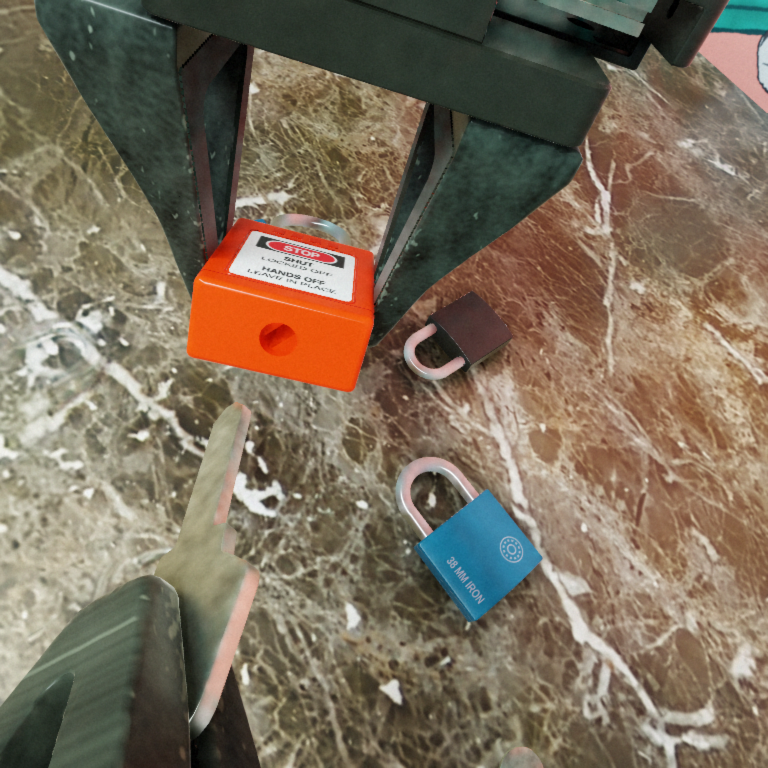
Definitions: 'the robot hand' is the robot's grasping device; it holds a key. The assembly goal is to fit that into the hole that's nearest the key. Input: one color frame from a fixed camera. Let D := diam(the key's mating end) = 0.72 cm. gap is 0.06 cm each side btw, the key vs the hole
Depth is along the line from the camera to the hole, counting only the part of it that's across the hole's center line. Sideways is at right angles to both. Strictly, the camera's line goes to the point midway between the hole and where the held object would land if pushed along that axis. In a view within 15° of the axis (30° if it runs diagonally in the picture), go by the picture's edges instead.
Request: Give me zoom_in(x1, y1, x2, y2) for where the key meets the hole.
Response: zoom_in(80, 290, 410, 620)
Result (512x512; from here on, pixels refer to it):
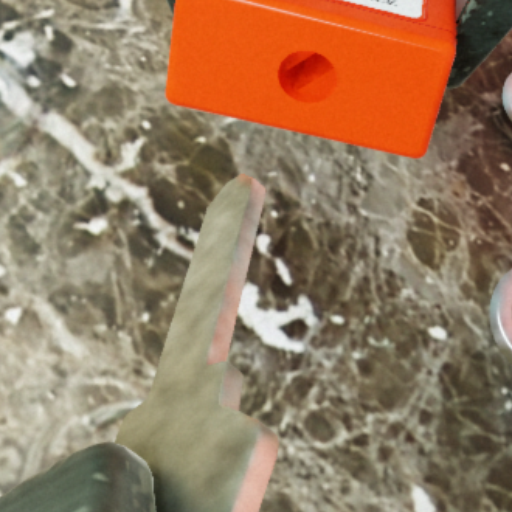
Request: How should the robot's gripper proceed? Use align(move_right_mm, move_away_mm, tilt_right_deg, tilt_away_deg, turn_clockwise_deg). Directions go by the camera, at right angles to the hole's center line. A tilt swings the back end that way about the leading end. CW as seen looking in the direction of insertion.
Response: align(3.7, -0.3, -3, -4, 0)
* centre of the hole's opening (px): (307, 77)
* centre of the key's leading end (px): (241, 183)
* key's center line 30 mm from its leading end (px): (182, 398)
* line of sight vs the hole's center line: 29°
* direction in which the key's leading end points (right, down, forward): [-0.04, -0.59, 0.81]
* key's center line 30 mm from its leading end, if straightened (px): (169, 380)
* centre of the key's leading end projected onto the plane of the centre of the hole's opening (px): (282, 70)
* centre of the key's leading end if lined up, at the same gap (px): (273, 190)
